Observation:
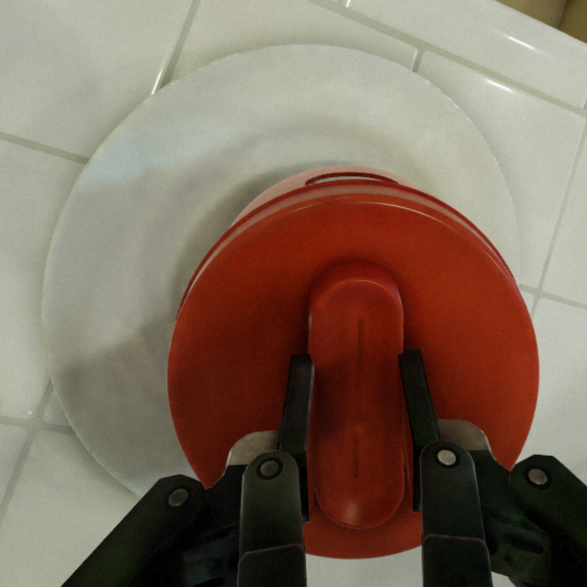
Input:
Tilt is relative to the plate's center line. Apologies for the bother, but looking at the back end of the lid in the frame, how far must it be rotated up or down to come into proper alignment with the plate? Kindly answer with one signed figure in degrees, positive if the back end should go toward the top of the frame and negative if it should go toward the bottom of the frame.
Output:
+2.7°

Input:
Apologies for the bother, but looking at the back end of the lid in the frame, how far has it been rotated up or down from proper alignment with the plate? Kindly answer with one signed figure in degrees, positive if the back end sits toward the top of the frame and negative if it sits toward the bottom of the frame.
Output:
-2.7°

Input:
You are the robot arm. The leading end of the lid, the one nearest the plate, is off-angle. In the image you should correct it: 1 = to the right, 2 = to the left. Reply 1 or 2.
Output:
2

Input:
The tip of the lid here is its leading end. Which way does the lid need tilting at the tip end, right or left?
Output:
Left

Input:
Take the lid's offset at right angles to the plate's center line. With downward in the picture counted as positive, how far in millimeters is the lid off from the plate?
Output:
+6.8 mm

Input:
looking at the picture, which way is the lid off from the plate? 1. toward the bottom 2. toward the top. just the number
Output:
1

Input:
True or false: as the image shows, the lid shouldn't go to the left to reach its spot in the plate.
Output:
False

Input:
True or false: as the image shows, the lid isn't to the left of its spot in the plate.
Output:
True

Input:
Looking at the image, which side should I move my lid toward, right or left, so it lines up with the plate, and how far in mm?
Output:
Left, 9.8 mm
